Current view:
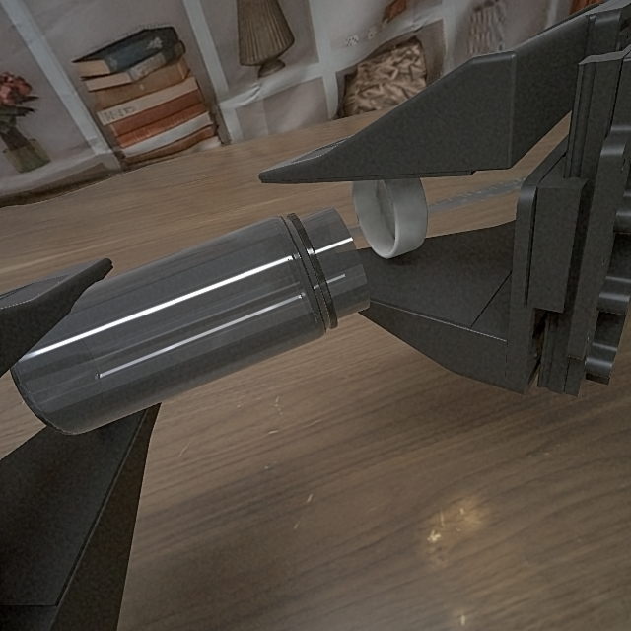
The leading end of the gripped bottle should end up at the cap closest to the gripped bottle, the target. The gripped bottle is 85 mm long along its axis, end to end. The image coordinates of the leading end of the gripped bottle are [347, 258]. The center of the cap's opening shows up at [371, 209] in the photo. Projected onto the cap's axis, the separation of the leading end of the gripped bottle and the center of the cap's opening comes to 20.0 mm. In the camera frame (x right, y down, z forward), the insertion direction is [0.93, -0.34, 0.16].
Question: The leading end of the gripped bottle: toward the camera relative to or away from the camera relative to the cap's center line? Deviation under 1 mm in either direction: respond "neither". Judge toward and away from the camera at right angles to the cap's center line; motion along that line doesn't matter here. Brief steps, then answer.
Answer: Leading end at [347, 258], cap at [371, 209]
Gap along the axis ≈ 20.0 mm
Pushed straight in, it lands at [410, 236]
Its miss has a component of 29.1 px toward the camera
Scale that way ≈ 1.27 px/mm
Offset = 29.1 / 1.27 = 22.9 mm
Answer: toward
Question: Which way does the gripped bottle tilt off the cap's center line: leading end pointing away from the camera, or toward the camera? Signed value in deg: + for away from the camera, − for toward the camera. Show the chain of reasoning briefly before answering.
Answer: Leading end at [347, 258]
50 mm back along its center line: [180, 323]
If it were straight, that would be at [174, 318]
The difference has a component of 2.8 px away from the camera
At about 0.61 px/mm, that's 2.8 / 0.61 = 4.6 mm
Its rear end leans asin(4.6 / 50) = 5° that way, so its leading end points toward the camera
Answer: -5
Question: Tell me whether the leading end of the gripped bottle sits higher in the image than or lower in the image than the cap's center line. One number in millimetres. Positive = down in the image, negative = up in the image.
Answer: 11.8
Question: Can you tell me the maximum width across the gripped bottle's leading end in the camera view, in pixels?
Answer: 108 px
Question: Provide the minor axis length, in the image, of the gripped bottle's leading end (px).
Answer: 21 px
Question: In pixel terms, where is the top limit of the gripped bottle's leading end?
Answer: [329, 206]
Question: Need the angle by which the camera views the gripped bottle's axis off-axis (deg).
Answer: 79°
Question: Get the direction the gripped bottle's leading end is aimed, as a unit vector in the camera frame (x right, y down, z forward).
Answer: [0.93, -0.37, 0.07]
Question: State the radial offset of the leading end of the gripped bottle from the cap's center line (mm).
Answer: 25.7 mm
